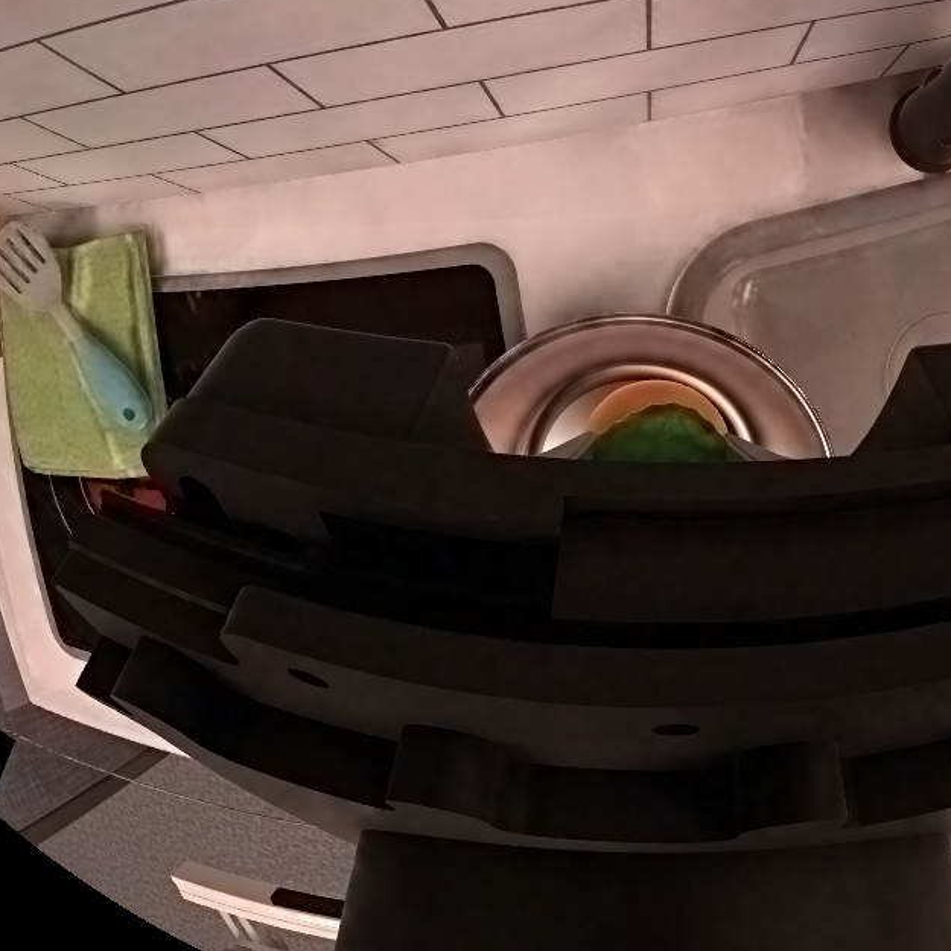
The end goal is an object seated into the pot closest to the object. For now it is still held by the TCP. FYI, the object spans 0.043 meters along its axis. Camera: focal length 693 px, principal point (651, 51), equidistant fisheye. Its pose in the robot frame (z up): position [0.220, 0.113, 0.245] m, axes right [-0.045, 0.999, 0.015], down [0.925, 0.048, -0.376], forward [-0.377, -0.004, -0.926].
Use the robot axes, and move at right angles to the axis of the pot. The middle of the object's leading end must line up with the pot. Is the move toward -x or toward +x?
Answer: +x
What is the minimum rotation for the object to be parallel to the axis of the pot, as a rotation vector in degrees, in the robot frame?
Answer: [-1, 1, 0]
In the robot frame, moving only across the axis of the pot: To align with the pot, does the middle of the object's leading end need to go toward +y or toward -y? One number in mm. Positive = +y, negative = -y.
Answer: -4.4
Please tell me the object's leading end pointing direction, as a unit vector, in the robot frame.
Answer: [0.02, 0.02, -1.00]
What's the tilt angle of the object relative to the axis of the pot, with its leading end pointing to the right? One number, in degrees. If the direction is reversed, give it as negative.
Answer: 1
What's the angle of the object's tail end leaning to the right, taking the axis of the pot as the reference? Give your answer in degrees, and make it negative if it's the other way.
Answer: -1
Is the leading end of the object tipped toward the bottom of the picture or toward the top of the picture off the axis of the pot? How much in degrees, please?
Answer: down, 1°
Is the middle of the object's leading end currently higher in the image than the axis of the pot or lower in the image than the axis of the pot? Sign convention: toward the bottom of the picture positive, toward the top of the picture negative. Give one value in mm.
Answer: -22.2
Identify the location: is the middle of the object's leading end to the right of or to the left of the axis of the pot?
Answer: right
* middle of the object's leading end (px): (655, 445)
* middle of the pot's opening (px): (635, 504)
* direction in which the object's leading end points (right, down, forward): [0.01, 0.39, 0.92]
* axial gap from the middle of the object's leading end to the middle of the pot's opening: 18.7 mm
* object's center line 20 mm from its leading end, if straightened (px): (657, 459)
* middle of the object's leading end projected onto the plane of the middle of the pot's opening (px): (654, 434)
